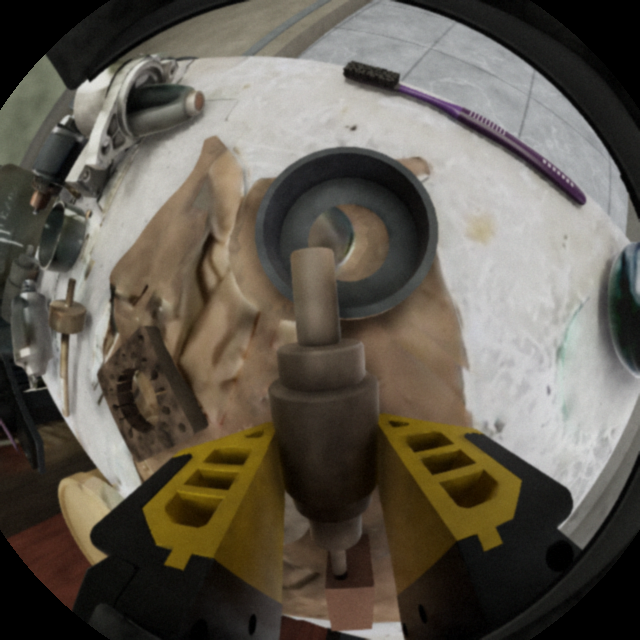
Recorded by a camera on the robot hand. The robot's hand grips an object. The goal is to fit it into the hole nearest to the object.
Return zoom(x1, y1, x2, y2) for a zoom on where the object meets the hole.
zoom(300, 510, 400, 610)
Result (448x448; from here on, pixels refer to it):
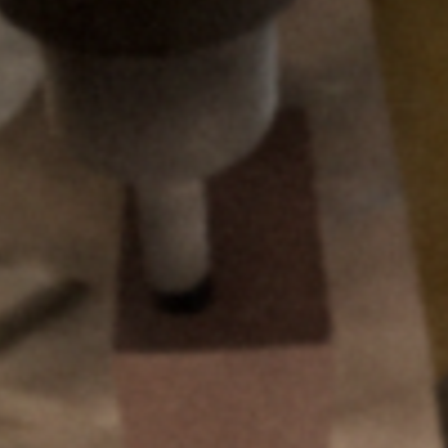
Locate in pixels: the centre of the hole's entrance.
(180, 291)
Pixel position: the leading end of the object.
(177, 271)
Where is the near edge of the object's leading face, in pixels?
(179, 294)
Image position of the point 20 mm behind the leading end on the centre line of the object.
(168, 177)
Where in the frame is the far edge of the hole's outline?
(178, 267)
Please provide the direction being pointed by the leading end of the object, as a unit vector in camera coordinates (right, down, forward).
[0.08, 1.00, 0.05]
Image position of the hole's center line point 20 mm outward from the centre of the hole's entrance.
(171, 187)
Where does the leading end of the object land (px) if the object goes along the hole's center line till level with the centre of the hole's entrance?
(177, 278)
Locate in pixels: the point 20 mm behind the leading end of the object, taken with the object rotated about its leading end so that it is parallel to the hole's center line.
(167, 165)
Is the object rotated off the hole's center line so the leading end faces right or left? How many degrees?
0°
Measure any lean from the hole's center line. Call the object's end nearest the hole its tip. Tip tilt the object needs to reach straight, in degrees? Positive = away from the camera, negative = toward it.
-5°
